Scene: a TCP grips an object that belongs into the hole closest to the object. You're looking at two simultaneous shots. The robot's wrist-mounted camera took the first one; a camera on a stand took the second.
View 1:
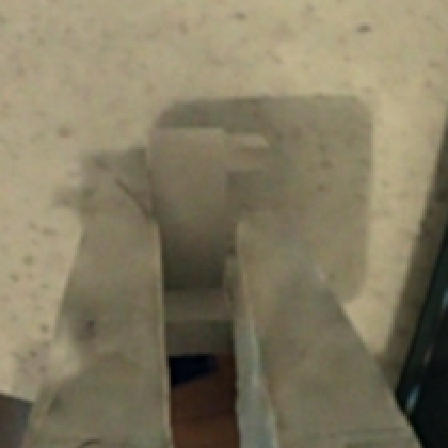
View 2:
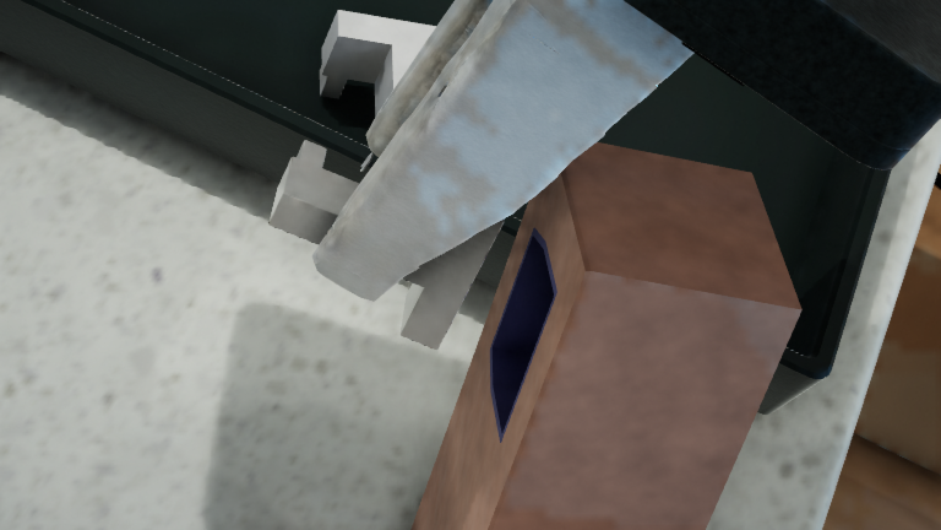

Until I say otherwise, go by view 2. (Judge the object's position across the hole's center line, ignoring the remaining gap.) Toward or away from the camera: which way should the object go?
Toward the camera

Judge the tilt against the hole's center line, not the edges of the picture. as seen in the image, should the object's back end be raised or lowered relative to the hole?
it should be lowered.

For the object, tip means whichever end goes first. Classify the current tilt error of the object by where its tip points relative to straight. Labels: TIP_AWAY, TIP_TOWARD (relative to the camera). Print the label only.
TIP_TOWARD

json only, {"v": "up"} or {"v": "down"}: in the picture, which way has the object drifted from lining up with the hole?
{"v": "up"}

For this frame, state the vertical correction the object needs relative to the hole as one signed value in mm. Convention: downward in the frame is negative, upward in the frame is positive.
-9 mm

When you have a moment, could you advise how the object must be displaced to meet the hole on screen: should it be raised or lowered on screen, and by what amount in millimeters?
Lowered, 9 mm
